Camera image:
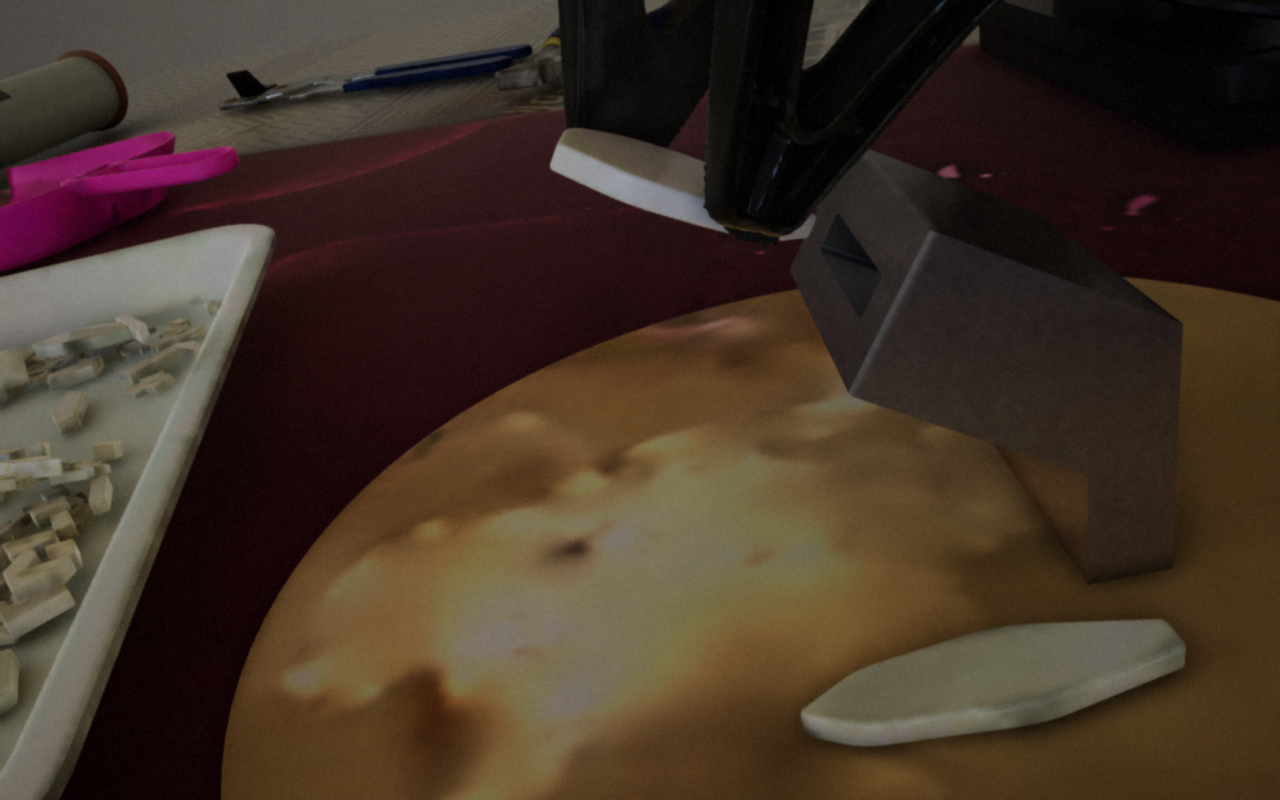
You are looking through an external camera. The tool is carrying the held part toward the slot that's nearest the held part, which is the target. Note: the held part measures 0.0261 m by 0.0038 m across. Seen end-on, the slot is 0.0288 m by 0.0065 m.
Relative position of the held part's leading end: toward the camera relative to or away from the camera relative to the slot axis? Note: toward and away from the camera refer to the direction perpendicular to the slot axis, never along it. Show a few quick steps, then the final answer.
Leading end at (792, 214), slot at (847, 262)
Gap along the axis ≈ 7.1 mm
Pushed straight in, it lands at (836, 230)
Its miss has a component of 22.0 px away from the camera
Scale that way ≈ 2.14 px/mm
Offset = 22.0 / 2.14 = 10.3 mm
So: away
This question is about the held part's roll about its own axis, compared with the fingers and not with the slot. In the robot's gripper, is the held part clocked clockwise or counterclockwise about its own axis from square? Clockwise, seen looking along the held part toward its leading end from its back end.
clockwise
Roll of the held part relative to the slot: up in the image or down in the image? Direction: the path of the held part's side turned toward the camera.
up
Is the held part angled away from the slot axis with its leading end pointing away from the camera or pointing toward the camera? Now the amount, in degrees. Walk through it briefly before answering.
If it were straight, the held part would be seen about 75° from end-on
It's seen about 48° from end-on
Its back end leans 75 - 48 = 27° toward the camera, so its leading end points away from the camera
So: away, 27°
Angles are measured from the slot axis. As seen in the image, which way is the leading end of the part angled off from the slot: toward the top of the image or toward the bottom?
top
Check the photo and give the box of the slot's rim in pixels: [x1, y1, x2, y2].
[819, 211, 882, 321]
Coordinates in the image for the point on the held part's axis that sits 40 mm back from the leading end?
(558, 154)
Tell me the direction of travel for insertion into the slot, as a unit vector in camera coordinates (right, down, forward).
[0.94, 0.30, 0.18]
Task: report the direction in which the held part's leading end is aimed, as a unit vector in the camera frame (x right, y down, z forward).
[0.81, 0.09, 0.58]
